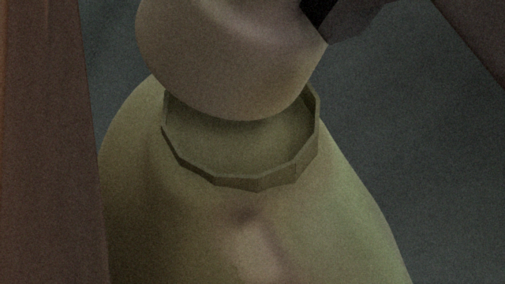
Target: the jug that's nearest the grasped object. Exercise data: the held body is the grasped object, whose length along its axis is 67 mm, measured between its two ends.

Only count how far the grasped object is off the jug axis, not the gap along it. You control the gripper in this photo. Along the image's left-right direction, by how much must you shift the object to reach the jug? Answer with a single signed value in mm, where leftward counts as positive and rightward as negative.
-6.4 mm

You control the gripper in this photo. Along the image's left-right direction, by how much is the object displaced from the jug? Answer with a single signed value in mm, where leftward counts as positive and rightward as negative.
+6.4 mm

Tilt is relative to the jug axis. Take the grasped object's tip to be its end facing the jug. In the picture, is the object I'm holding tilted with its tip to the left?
Yes

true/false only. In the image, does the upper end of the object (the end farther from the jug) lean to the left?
false

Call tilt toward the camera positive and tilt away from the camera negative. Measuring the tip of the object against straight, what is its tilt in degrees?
+3°

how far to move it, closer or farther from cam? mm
closer, 14.3 mm
